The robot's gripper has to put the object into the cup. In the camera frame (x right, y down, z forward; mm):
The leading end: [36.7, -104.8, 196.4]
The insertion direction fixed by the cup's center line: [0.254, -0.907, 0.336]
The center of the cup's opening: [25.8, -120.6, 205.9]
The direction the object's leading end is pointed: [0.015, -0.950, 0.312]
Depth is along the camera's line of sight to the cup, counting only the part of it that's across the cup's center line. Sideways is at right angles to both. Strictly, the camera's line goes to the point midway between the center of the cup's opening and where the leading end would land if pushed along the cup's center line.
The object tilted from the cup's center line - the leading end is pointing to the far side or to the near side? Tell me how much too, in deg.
near side, 1 degree
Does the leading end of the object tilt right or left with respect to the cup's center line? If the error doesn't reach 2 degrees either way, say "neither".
left
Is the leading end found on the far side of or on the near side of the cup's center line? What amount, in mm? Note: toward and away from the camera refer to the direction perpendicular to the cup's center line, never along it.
near side, 4.8 mm
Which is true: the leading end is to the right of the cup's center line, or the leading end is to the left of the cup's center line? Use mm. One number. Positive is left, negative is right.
-14.7
